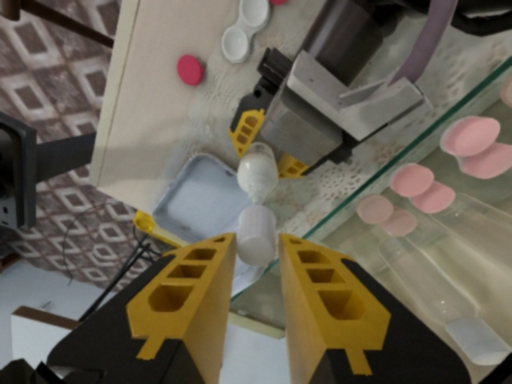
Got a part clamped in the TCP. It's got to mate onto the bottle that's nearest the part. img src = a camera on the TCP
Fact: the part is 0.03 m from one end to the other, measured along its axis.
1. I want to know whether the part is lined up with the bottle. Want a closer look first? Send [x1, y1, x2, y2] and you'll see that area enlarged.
[200, 170, 300, 270]
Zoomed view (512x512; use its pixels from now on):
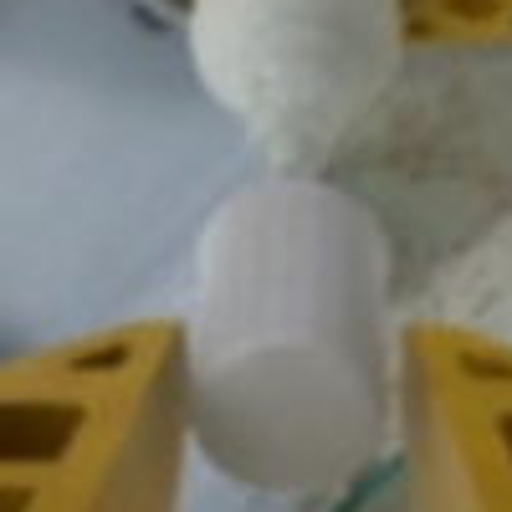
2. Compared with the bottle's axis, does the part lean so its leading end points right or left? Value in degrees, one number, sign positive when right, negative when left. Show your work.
Leading end at [293, 259]
30 mm back along its center line: [288, 424]
If it were straight, that would be at [287, 449]
The difference has a component of 0.3 px left
At about 9.94 px/mm, that's 0.3 / 9.94 = 0.0 mm
Its tail end leans asin(0.0 / 30) = 0° that way
Answer: 0
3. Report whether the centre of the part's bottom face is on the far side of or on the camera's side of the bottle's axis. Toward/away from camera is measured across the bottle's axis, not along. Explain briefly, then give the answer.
Leading end at [293, 259], bottle at [294, 172]
Gap along the axis ≈ 23.3 mm
Pushed straight on, it lands at [296, 163]
Its miss has a component of 8.8 px towards the camera
Scale that way ≈ 5.32 px/mm
Offset = 8.8 / 5.32 = 1.7 mm
Answer: Camera's side
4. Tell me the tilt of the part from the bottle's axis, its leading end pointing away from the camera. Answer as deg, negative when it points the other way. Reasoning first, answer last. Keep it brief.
If it were straight, the part would be seen about 39° from end-on
It's seen about 33° from end-on
Its tail end leans 39 - 33 = 6° towards the camera, so its leading end points away from the camera
Answer: 6
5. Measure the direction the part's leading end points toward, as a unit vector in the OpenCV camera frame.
[0.02, -0.39, 0.92]
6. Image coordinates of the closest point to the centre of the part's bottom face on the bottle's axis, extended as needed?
[291, 268]
